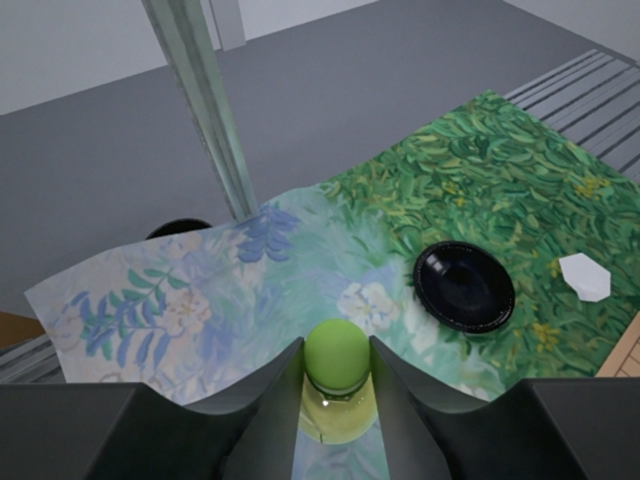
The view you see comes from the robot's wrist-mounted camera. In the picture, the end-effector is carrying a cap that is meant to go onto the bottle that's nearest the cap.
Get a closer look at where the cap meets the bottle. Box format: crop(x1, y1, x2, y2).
crop(270, 300, 420, 450)
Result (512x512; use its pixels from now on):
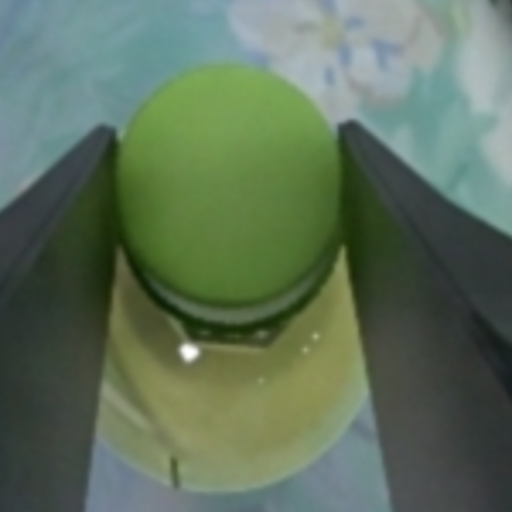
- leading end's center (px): (230, 205)
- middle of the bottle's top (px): (233, 246)
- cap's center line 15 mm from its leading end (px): (228, 184)
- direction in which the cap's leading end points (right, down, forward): [0.07, 0.53, 0.85]
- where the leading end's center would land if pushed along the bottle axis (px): (229, 209)

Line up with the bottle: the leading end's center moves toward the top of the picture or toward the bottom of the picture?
down

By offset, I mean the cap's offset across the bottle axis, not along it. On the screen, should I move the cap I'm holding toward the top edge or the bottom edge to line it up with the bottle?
bottom

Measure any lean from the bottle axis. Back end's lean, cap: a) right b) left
b

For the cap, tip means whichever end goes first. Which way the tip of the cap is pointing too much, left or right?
It points too much to the right.

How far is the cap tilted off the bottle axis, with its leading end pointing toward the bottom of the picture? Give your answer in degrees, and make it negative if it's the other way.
1

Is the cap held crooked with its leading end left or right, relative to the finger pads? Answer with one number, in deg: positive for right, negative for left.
0
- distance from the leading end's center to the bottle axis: 5 mm
